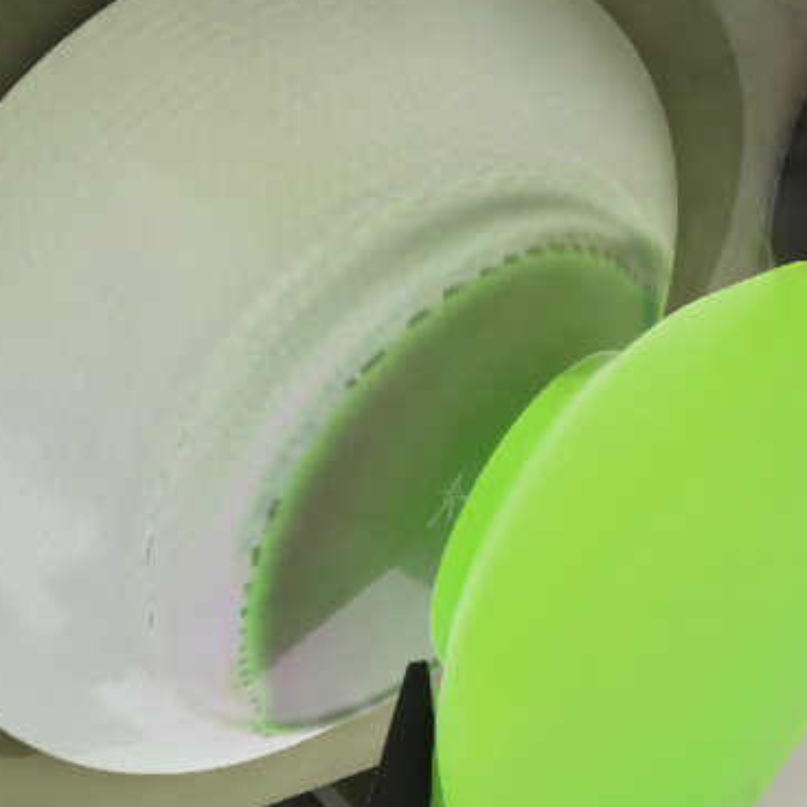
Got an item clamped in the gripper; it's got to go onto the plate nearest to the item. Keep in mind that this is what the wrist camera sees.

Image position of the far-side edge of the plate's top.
[550, 563]

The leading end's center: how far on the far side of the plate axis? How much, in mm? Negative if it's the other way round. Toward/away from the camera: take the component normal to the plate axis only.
+17.5

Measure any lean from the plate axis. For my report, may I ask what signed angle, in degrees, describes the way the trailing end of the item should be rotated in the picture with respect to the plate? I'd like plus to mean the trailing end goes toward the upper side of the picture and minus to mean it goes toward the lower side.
-8°

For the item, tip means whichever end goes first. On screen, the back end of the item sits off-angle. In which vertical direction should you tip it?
Down

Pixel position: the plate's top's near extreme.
[220, 332]

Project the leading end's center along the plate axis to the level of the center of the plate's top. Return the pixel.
[513, 490]

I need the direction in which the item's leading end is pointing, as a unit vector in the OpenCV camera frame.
[-0.78, -0.45, 0.44]

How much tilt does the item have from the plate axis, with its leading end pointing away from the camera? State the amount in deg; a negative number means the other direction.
0

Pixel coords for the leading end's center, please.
[550, 518]

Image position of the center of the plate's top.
[461, 502]
